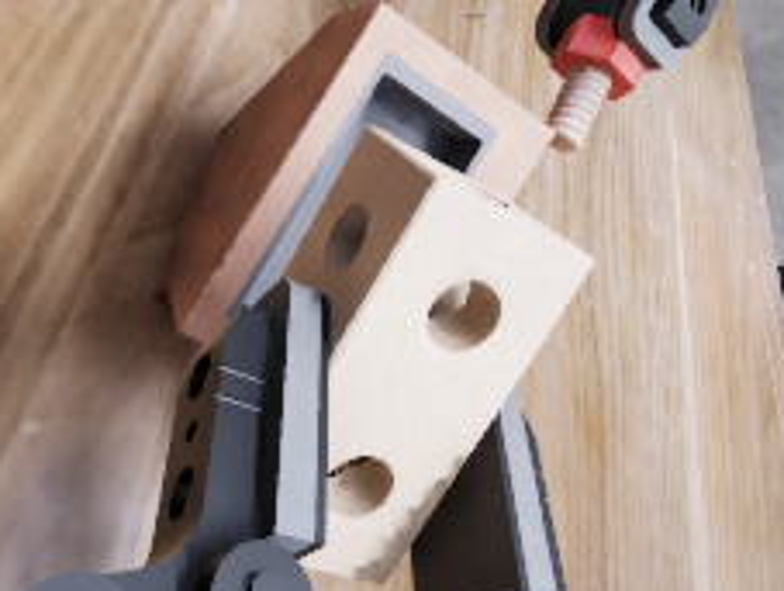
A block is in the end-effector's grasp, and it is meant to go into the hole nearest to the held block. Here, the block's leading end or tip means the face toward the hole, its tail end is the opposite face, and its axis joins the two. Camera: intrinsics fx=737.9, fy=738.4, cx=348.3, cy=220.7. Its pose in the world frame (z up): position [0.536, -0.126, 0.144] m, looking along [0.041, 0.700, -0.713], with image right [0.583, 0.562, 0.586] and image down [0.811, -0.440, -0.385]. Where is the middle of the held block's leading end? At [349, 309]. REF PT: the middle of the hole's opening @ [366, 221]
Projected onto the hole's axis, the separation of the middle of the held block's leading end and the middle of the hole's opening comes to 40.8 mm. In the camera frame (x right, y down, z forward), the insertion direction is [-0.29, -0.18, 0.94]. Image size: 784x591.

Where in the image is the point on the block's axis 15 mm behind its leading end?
[376, 352]
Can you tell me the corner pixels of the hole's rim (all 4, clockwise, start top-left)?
[384, 71], [484, 142], [349, 362], [241, 305]
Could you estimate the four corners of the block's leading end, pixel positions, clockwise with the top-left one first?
[366, 122], [500, 195], [334, 466], [195, 426]
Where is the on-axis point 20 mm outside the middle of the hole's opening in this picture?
[396, 238]
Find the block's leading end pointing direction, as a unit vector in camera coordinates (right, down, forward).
[-0.29, -0.35, 0.89]
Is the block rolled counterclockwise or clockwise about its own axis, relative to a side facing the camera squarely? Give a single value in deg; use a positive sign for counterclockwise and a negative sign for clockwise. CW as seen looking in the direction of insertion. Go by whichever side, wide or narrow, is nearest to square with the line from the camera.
31
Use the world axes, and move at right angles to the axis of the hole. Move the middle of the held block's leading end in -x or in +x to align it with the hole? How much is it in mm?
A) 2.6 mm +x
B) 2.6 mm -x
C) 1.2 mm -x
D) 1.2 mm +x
A
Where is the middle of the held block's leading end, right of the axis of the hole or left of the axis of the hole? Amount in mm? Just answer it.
Left, 16.7 mm
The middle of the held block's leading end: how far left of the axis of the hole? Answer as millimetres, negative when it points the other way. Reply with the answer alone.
16.7
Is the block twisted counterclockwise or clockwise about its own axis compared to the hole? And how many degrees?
Counterclockwise, 5°
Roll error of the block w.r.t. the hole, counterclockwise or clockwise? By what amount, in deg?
Counterclockwise, 5°
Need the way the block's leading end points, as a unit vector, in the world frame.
[-0.42, 0.61, -0.67]
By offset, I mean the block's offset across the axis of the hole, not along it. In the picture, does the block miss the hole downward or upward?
It misses downward in the picture.
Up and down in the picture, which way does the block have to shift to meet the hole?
Up
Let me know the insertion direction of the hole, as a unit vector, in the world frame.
[-0.28, 0.57, -0.77]
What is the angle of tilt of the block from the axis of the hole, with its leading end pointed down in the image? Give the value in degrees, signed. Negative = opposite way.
-10
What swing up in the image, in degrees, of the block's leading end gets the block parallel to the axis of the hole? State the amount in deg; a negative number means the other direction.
-10
